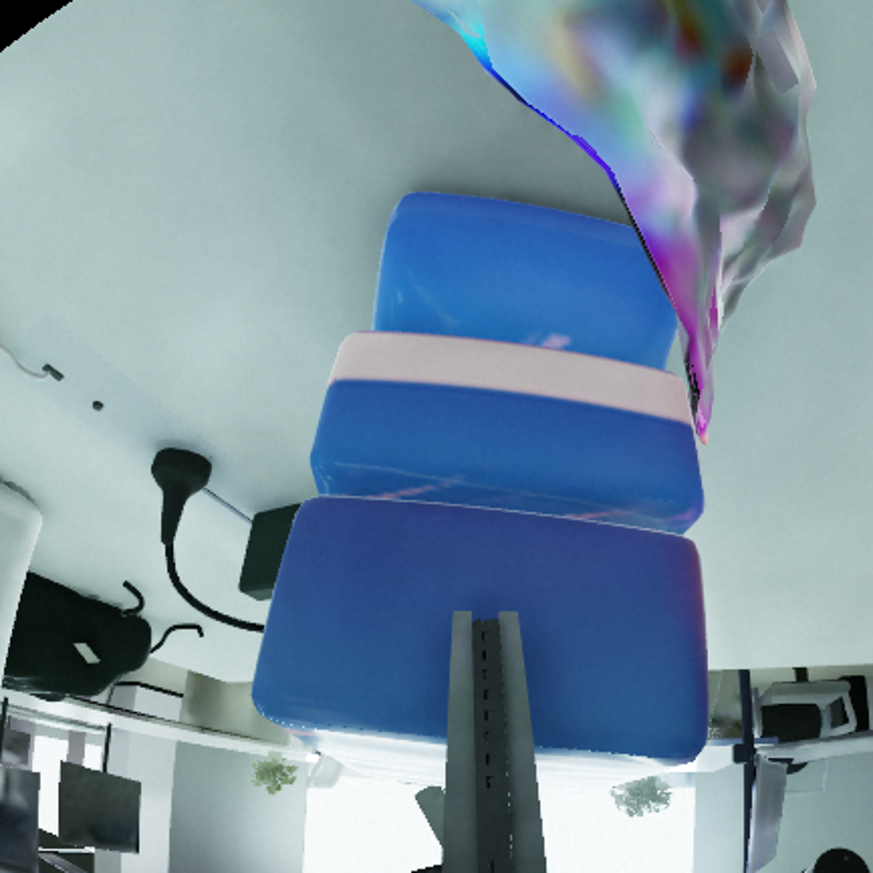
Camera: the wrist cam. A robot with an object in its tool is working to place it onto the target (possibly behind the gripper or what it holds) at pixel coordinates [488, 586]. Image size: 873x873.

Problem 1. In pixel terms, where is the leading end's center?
(488, 613)
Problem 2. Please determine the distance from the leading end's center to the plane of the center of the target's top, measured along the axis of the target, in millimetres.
10.6 mm
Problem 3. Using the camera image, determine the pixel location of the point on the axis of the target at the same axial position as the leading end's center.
(486, 614)
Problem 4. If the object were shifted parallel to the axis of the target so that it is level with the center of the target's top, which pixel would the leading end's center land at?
(489, 585)
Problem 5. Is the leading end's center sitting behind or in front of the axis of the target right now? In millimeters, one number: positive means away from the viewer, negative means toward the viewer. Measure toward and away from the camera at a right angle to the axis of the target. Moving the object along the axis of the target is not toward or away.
-0.5
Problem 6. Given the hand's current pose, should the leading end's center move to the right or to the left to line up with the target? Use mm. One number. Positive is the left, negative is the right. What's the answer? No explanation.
0.6
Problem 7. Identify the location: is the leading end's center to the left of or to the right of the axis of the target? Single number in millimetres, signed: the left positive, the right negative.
-0.6
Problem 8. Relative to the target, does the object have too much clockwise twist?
No.
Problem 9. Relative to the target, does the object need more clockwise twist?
Yes.
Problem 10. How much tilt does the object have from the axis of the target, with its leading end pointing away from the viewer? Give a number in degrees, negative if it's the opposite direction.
4
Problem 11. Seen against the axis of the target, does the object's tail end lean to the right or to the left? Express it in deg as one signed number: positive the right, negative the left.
-3
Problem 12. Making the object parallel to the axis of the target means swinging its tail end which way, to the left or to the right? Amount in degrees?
Right, 3°
